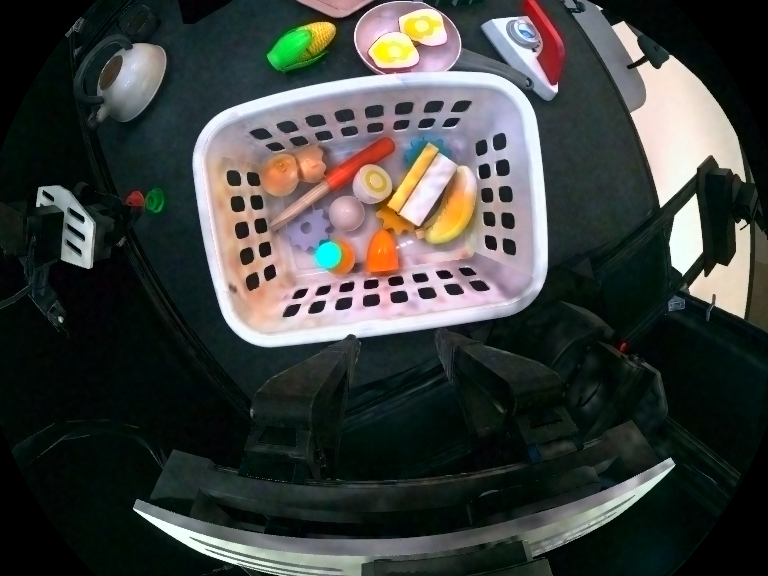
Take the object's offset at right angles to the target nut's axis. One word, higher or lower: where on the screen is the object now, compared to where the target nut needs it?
lower

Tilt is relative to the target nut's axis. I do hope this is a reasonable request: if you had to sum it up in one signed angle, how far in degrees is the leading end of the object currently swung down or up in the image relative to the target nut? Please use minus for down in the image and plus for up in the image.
+11.5°
